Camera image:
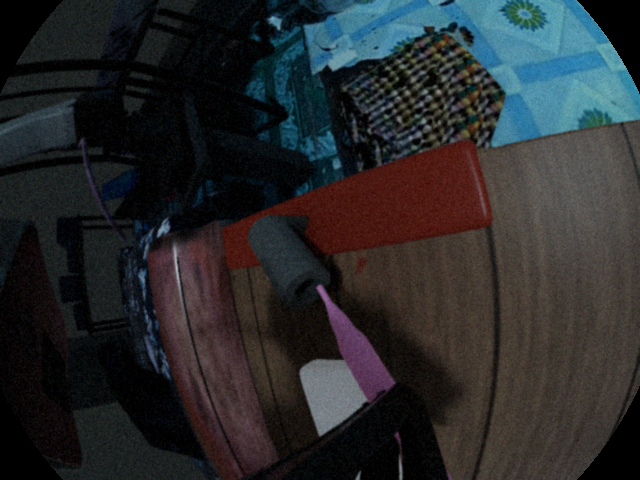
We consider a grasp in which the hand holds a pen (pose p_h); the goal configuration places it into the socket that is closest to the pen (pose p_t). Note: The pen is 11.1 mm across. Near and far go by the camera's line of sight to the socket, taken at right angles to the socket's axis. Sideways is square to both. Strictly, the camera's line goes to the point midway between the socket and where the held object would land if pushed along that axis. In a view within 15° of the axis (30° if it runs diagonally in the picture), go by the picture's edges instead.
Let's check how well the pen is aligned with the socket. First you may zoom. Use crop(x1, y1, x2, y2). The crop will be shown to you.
crop(280, 210, 430, 360)
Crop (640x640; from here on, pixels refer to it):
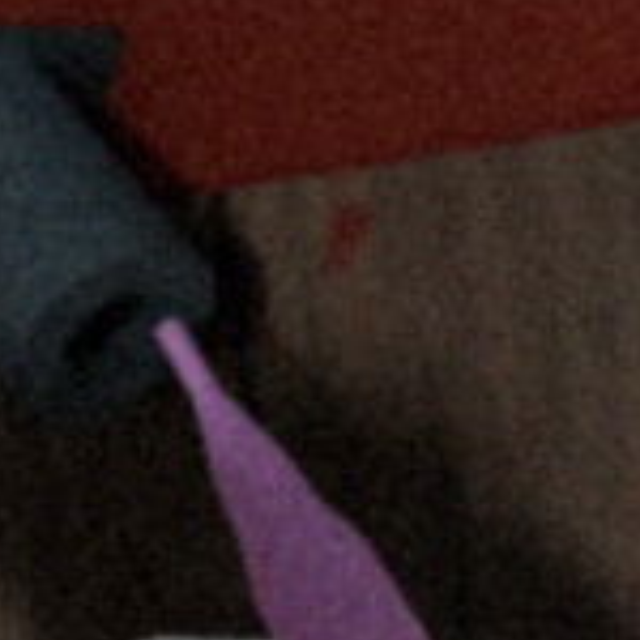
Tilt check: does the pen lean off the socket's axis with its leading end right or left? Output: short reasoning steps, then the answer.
Leading end at [168, 327]
30 mm back along its center line: [310, 574]
If it were straight, that would be at [345, 550]
The difference has a component of 42.4 px left
At about 11.46 px/mm, that's 42.4 / 11.46 = 3.7 mm
Its back end leans asin(3.7 / 30) = 7° that way, so its leading end points right
=> right
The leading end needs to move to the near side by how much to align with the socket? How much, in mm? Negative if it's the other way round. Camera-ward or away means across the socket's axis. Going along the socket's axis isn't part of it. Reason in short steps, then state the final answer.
Leading end at [168, 327], socket at [116, 339]
Gap along the axis ≈ 4.3 mm
Pushed straight in, it lands at [147, 300]
Its miss has a component of 12.9 px to the near side
Scale that way ≈ 5.38 px/mm
Offset = 12.9 / 5.38 = 2.4 mm
=> -2.4
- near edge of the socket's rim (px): [93, 310]
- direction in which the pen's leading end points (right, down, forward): [-0.41, -0.62, 0.67]
